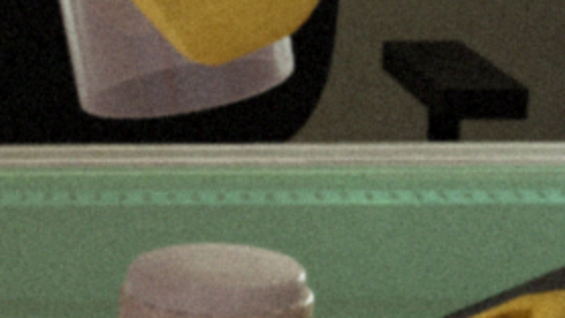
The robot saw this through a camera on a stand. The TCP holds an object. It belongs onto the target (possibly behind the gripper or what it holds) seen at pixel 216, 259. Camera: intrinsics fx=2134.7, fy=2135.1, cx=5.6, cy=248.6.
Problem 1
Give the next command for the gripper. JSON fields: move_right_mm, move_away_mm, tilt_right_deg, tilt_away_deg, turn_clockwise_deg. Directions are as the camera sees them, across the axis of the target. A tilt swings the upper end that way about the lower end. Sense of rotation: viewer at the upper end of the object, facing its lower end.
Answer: {"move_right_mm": 3.8, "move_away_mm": -8.6, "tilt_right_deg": 11, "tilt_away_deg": 4, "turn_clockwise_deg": 0}
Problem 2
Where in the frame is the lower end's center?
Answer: (186, 87)
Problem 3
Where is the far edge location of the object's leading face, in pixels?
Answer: (186, 63)
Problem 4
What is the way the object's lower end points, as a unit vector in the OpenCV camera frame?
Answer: [0.19, 0.94, 0.28]
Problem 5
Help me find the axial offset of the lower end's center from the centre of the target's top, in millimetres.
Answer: 18.6 mm
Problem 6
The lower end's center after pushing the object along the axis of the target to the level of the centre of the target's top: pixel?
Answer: (184, 241)
